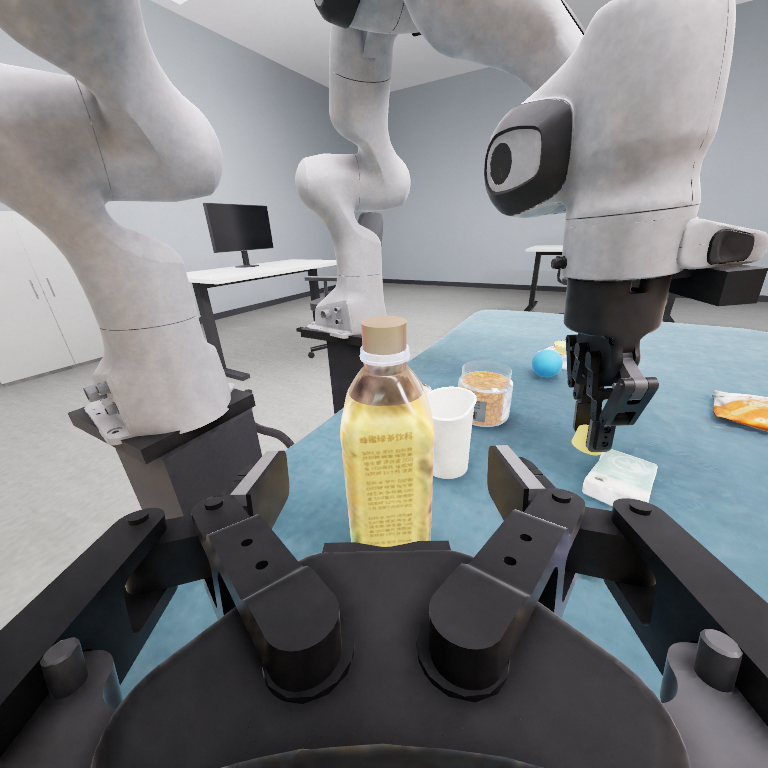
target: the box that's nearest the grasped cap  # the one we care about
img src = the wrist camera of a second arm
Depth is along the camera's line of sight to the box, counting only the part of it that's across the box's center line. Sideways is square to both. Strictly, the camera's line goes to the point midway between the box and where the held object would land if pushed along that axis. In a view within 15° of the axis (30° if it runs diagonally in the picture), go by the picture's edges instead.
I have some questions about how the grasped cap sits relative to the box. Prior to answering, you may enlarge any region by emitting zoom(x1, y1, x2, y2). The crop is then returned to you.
zoom(470, 320, 720, 570)
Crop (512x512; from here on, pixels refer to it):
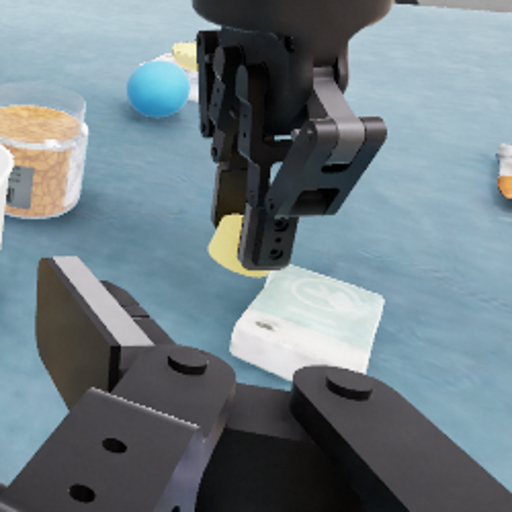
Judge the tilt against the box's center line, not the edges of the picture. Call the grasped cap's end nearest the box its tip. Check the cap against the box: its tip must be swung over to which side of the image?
Right
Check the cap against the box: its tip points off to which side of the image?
Left
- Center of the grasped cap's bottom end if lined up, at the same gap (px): (318,296)
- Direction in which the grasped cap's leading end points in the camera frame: [-0.14, 0.89, 0.43]
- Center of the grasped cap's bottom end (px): (238,259)
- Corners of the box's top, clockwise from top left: (276,257), (387,295), (362,373), (237,324)
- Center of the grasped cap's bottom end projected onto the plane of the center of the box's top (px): (235,271)
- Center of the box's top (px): (314,309)
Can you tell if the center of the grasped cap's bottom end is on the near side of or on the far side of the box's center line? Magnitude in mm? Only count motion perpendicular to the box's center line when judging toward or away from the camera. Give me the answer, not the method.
Far side, 11.9 mm
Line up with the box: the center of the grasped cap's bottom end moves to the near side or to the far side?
Near side
